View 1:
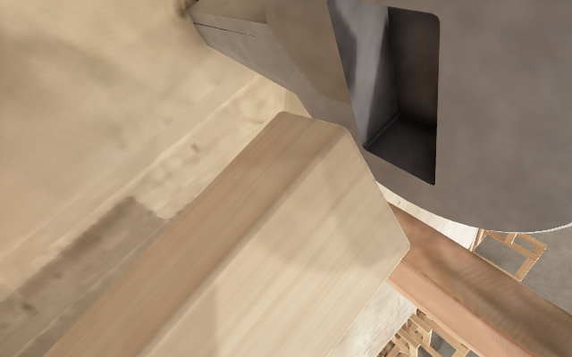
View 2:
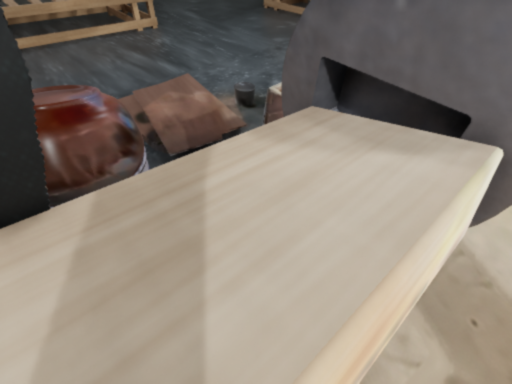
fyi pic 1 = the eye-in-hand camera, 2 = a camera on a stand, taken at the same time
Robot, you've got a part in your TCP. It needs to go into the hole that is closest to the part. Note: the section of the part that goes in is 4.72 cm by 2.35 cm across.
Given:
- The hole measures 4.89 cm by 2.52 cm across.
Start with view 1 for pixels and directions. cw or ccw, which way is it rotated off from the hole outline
ccw
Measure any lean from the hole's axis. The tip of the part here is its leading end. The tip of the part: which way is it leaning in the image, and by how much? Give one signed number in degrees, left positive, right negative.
4°
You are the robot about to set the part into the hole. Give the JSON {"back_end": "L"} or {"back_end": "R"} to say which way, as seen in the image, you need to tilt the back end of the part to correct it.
{"back_end": "L"}
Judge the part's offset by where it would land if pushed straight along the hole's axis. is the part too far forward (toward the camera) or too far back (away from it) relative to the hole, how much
too far back, 12.1 mm
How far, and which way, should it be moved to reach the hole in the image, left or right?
6.9 mm left
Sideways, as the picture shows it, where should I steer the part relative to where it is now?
Further left
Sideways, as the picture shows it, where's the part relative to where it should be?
Too far right
